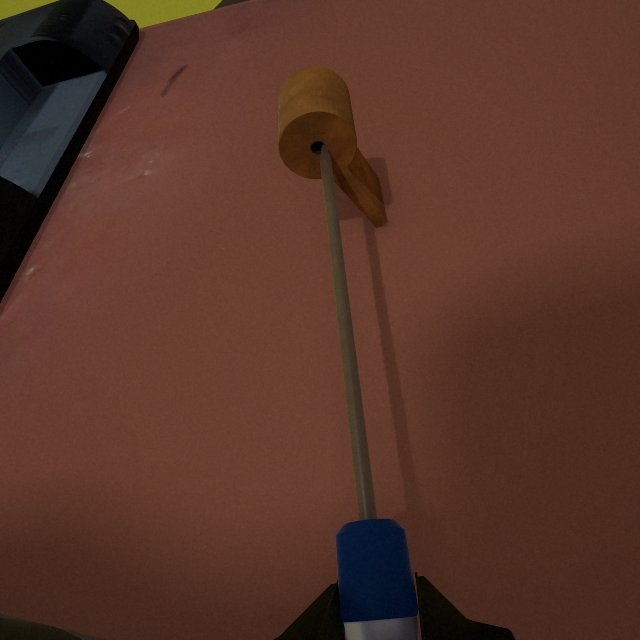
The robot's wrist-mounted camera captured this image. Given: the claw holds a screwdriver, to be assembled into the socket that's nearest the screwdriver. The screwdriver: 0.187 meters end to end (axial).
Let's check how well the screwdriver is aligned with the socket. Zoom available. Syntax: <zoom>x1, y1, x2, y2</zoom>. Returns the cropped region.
<zoom>280, 120, 380, 220</zoom>
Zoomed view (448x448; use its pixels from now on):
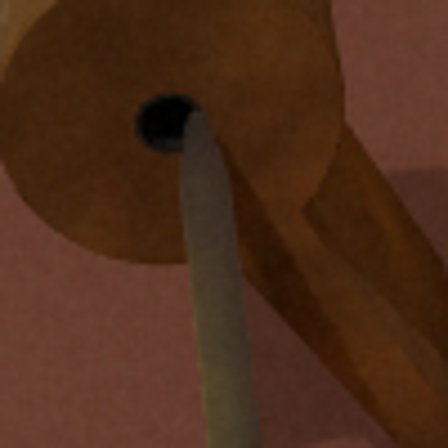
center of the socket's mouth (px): (169, 123)
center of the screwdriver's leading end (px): (196, 118)
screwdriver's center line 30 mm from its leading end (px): (227, 381)
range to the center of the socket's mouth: 18.4 cm
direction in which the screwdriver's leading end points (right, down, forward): [-0.07, -0.85, 0.53]
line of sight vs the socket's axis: 35.2 degrees
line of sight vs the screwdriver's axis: 38.1 degrees
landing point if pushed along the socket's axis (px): (196, 117)
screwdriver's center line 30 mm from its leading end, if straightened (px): (219, 365)

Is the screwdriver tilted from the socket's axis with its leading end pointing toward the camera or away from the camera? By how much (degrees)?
toward, 3.0 degrees

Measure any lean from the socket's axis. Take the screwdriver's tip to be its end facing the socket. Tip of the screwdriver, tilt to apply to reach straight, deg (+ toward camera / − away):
-3.0°

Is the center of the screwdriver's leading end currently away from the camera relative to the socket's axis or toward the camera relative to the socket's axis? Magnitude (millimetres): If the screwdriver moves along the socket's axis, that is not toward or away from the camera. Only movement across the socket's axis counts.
toward, 0.3 mm
